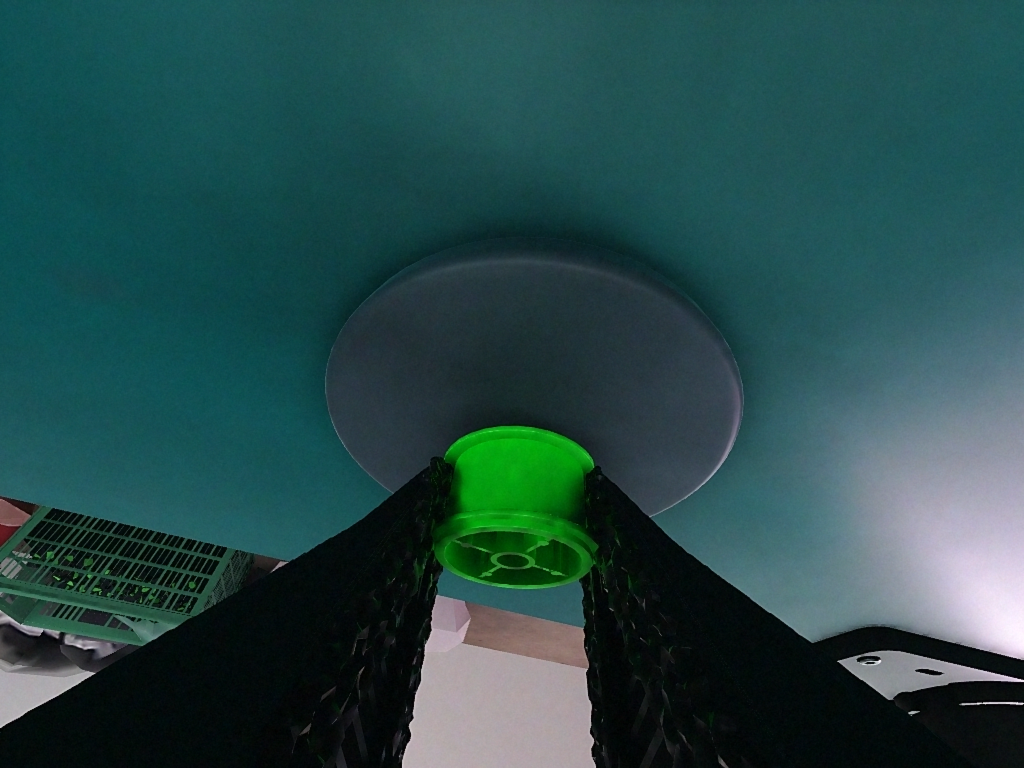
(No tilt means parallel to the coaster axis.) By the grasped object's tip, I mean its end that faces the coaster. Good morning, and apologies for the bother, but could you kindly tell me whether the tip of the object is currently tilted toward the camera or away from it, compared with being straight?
Toward
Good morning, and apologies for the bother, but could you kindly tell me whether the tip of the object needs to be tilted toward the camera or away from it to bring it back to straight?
Away
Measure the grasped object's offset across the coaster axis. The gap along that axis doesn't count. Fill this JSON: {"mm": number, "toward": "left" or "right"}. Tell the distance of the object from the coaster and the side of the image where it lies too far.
{"mm": 1.3, "toward": "left"}
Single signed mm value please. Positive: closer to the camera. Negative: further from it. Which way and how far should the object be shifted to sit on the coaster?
-4.5
